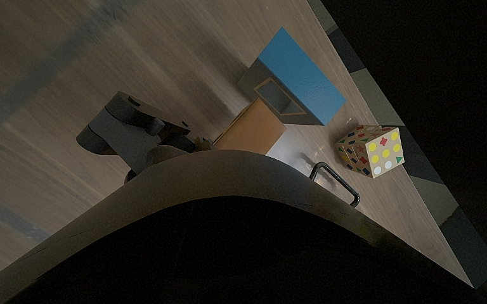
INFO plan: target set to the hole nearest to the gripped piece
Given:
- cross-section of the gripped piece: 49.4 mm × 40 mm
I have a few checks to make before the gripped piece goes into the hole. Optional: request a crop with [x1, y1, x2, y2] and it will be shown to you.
[230, 80, 330, 180]
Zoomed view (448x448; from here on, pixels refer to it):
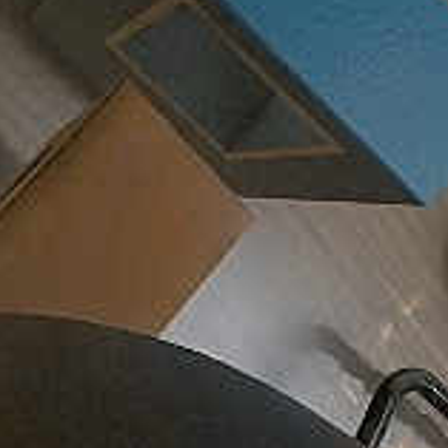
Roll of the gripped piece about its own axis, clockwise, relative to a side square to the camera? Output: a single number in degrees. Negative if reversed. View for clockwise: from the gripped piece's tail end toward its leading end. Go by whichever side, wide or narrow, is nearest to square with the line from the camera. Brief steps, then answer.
Across its leading end, its midline runs from (85, 108) to (203, 230)
Square to the camera, that would run from (81, 113) to (209, 227)
So it's rolled about 10° clockwise
Final answer: 10
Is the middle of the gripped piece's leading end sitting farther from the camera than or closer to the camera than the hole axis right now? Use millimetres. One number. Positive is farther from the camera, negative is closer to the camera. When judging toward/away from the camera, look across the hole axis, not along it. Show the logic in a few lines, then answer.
Leading end at (145, 170), hole at (209, 90)
Gap along the axis ≈ 24.1 mm
Pushed straight in, it lands at (211, 90)
Its miss has a component of 0.9 px closer to the camera
Scale that way ≈ 1.46 px/mm
Offset = 0.9 / 1.46 = 0.6 mm
Final answer: -0.6
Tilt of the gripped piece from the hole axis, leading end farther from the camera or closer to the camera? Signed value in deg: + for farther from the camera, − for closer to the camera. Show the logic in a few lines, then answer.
If it were straight, the gripped piece would be seen about 78° from end-on
It's seen about 66° from end-on
Its tail end leans 78 - 66 = 12° closer to the camera, so its leading end points farther from the camera
Final answer: 12
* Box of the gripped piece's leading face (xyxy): [54, 75, 259, 240]
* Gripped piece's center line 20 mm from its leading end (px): (91, 231)
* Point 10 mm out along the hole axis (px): (182, 123)
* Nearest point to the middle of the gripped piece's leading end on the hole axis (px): (144, 170)
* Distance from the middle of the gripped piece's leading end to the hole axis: 0.7 mm
